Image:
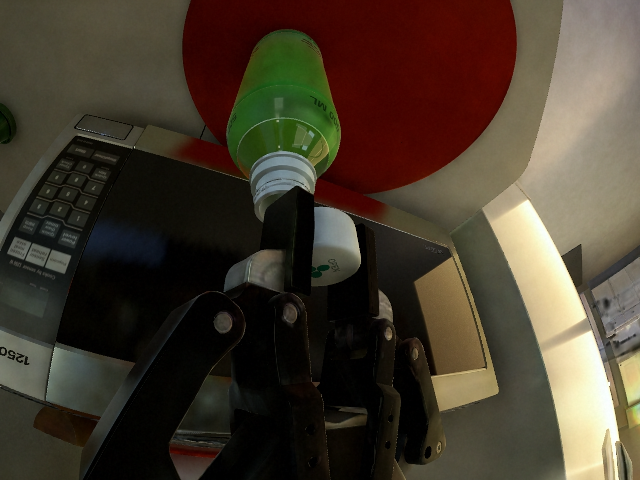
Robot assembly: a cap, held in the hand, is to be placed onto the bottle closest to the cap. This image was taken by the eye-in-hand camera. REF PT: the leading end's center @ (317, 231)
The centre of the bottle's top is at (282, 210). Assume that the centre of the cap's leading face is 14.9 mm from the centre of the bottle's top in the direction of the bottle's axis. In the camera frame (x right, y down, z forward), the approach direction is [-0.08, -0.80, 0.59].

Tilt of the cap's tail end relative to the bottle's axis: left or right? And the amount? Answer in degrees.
0°

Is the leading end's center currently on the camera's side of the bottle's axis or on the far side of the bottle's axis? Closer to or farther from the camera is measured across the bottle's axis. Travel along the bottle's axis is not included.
camera's side

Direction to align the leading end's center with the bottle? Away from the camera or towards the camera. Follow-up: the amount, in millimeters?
3 mm away

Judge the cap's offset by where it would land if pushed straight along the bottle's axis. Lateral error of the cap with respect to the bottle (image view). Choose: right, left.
Right

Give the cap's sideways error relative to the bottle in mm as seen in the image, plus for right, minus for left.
+14 mm

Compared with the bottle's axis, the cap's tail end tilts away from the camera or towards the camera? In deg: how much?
0°
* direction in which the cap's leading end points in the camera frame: [-0.09, -0.80, 0.59]
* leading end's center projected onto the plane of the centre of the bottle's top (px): (314, 203)
